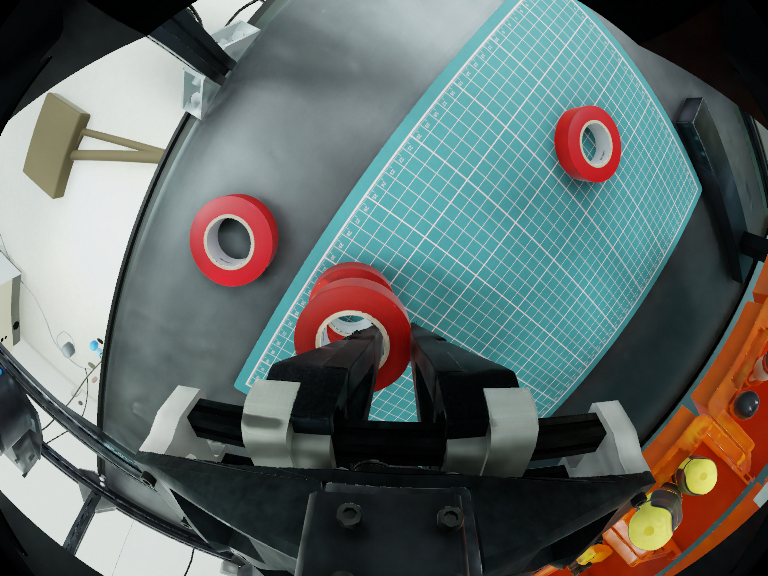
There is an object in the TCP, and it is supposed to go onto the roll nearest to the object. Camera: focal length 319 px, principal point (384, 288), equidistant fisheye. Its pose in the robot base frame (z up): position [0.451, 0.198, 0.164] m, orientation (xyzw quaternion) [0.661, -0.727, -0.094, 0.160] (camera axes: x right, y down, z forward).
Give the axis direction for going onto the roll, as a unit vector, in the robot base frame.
[0.00, 0.00, -1.00]

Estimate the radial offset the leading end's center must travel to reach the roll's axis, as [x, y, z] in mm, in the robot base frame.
[-6.4, 2.1, 0.0]

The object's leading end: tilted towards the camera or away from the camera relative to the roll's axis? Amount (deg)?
Away, 6°

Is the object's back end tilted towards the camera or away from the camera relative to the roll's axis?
Towards

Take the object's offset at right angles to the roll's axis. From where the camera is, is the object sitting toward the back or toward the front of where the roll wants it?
front

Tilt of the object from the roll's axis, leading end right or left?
Right

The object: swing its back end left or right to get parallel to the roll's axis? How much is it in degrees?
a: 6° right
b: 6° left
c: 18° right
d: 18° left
a

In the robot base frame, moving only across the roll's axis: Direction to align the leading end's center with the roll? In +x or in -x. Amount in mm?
-x, 6.4 mm

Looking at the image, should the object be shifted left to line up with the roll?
Yes

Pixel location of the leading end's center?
(355, 331)

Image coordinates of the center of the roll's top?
(352, 313)

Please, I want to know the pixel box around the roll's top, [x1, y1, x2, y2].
[307, 269, 397, 351]

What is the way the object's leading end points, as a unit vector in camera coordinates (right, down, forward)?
[0.00, -0.26, 0.97]

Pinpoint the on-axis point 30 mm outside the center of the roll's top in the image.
(353, 334)

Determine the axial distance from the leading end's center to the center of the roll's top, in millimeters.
37.7 mm

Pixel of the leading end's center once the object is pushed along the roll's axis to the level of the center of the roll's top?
(354, 303)
